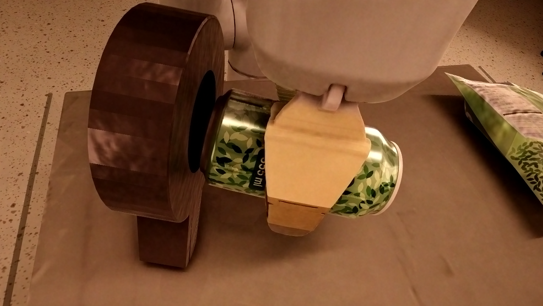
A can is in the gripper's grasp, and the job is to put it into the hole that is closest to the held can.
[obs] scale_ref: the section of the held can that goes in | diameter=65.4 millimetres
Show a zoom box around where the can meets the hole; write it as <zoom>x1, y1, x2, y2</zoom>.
<zoom>110, 0, 410, 300</zoom>
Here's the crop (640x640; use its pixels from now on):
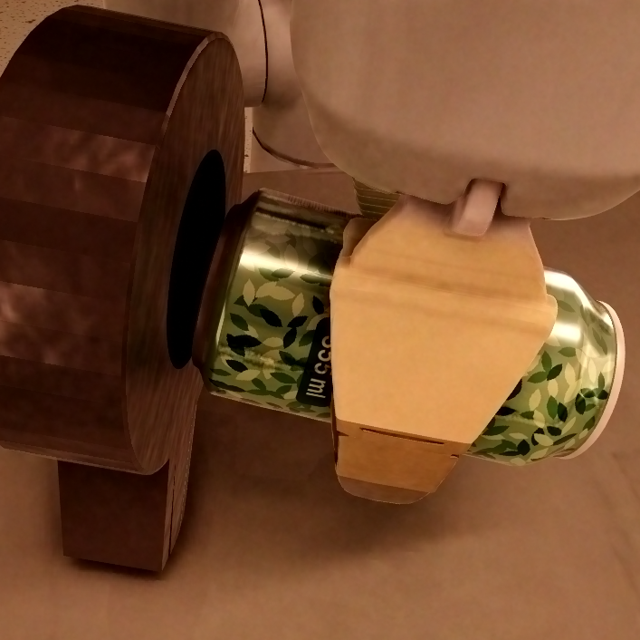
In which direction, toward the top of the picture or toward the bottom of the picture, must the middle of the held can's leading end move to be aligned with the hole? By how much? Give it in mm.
up, 6.3 mm
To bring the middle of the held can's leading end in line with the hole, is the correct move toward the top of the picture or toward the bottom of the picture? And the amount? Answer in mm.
up, 6.3 mm
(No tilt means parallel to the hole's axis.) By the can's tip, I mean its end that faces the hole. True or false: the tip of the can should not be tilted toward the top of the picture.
True
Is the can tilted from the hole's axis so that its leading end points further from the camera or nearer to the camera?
nearer
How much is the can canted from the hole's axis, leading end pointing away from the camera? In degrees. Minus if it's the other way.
-4.0
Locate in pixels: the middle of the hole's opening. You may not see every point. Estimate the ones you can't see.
[200, 261]
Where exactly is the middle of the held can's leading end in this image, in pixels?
[214, 285]
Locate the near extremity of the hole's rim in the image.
[173, 254]
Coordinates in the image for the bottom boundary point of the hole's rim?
[181, 369]
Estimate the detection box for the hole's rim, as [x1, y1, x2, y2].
[166, 150, 225, 369]
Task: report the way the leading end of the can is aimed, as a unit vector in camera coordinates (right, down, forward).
[-0.96, -0.25, -0.11]
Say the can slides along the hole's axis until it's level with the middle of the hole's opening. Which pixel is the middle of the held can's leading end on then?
[198, 282]
